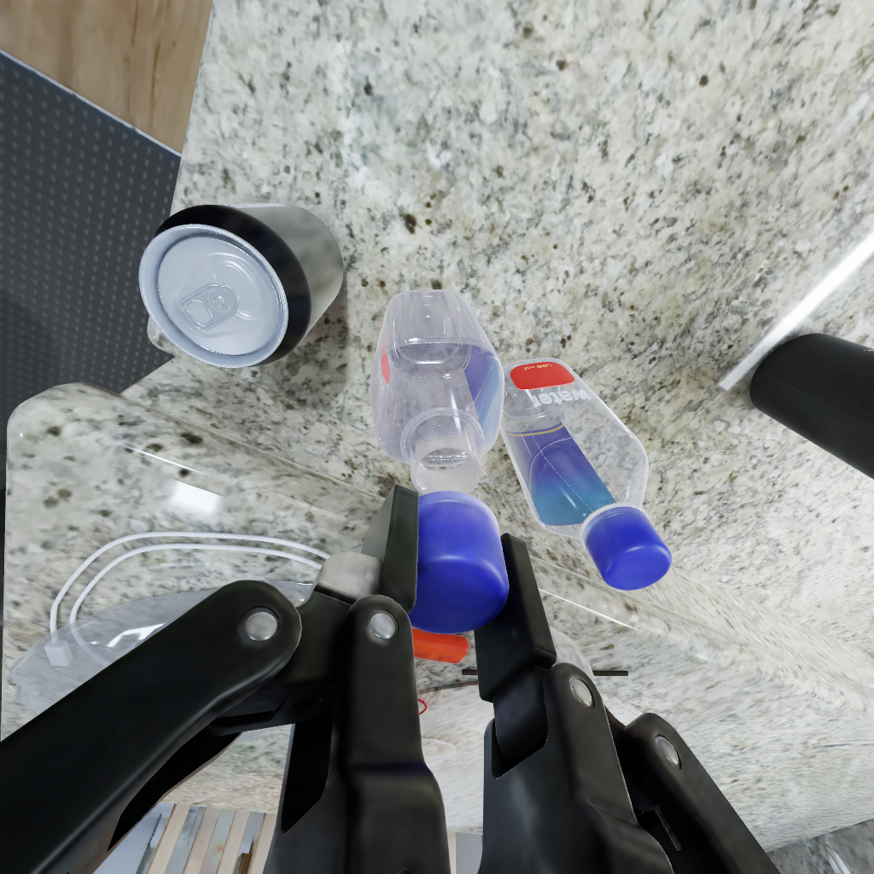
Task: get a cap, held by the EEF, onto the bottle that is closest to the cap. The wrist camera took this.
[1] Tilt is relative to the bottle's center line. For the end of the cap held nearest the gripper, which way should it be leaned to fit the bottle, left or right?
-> right
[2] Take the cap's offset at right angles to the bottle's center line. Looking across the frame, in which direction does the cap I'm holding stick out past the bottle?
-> To the left.
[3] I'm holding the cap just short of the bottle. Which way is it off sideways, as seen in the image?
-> Left.
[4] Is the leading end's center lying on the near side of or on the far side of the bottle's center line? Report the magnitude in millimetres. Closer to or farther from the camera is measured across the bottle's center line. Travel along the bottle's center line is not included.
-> 0.4 mm to the far side
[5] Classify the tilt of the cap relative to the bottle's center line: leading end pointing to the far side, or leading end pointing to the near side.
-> Far side
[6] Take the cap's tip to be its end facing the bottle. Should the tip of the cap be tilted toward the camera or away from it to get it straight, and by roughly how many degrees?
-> Toward the camera, 3°
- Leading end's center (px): (445, 532)
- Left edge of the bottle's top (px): (410, 477)
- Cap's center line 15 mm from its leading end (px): (447, 573)
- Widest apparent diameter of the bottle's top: 72 px
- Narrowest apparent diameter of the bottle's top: 57 px
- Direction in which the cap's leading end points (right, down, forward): [-0.01, -0.48, 0.88]
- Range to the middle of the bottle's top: 13.6 cm
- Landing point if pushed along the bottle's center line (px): (439, 475)
